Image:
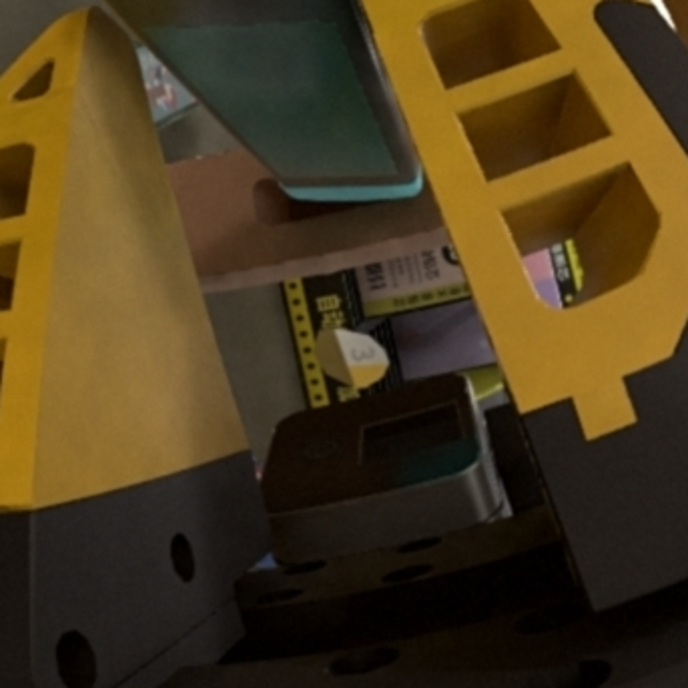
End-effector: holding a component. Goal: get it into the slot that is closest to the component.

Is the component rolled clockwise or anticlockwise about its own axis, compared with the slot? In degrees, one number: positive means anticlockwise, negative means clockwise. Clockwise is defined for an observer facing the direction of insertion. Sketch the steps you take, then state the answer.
Across its leading end, its midline runs from (314, 185) to (400, 183)
Matched to the slot, that would run from (315, 193) to (399, 175)
So it's rolled about 11° clockwise
So: -11

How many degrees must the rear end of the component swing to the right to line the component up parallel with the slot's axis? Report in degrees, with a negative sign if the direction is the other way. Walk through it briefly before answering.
Leading end at (357, 184)
50 mm back along its center line: (316, 122)
If it were straight, that would be at (290, 140)
The difference has a component of 26.2 px to the right
At about 5.36 px/mm, that's 26.2 / 5.36 = 4.9 mm
Its rear end leans asin(4.9 / 50) = 6° that way, so its leading end points to the left
So: -6

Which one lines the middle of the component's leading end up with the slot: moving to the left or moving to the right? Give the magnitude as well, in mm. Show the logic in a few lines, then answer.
Leading end at (357, 184), slot at (321, 190)
Gap along the axis ≈ 1.7 mm
Pushed straight in, it lands at (359, 185)
Its miss has a component of 37.5 px to the right
Scale that way ≈ 4.07 px/mm
Offset = 37.5 / 4.07 = 9.2 mm
So: 9.2 mm left

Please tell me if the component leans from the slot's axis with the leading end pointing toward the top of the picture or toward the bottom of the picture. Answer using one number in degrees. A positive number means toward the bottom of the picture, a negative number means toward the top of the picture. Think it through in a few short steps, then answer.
Leading end at (357, 184)
50 mm back along its center line: (316, 122)
If it were straight, that would be at (290, 140)
The difference has a component of 16.8 px toward the top of the picture
At about 5.35 px/mm, that's 16.8 / 5.35 = 3.1 mm
Its rear end leans asin(3.1 / 50) = 4° that way, so its leading end points toward the bottom of the picture
So: 4
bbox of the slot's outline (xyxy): [250, 149, 397, 228]
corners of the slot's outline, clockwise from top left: (250, 181), (386, 149), (397, 198), (257, 228)
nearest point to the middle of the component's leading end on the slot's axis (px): (319, 189)
